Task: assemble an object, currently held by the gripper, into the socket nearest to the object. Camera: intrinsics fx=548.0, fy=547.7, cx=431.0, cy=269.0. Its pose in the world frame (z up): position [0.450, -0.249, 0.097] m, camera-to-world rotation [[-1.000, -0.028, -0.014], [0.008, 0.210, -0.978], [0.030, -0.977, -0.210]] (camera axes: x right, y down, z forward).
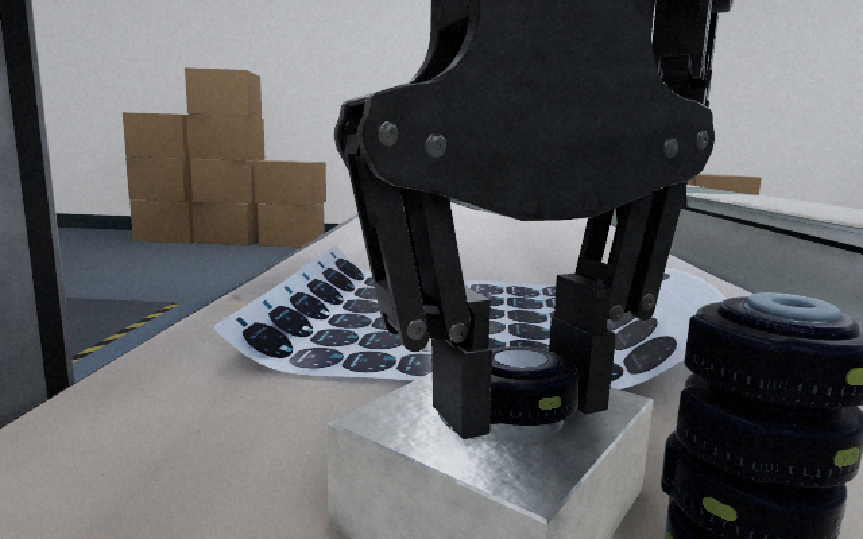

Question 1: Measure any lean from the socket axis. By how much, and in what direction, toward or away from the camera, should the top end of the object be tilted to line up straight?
2° toward the camera

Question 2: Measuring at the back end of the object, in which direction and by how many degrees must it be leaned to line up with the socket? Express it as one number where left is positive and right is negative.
-3°

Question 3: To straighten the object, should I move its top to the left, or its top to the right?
Top to the right

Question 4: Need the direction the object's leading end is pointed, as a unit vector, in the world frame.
[-0.04, 0.05, -1.00]

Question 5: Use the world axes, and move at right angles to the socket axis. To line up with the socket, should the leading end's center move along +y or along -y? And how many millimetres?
-y, 1.7 mm

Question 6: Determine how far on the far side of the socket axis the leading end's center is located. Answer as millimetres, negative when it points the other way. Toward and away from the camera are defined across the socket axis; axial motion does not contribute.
-1.0

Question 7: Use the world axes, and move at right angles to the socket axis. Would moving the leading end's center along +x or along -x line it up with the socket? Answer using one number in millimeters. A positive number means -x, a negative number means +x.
-4.0

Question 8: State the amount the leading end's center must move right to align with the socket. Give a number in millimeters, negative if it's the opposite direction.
-4.2

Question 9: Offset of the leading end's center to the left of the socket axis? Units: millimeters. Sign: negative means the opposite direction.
-4.2

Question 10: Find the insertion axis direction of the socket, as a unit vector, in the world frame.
[0.00, 0.00, -1.00]

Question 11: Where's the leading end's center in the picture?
(517, 402)

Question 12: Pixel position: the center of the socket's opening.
(500, 412)

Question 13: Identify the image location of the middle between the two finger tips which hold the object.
(520, 398)

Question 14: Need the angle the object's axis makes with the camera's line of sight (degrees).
67°

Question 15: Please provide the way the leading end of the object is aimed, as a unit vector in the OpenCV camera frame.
[0.01, 0.99, 0.16]

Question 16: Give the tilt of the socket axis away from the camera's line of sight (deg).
64°

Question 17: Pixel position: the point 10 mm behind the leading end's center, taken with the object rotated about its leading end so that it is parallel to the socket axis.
(519, 367)

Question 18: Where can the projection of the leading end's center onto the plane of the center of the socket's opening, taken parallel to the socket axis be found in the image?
(516, 416)
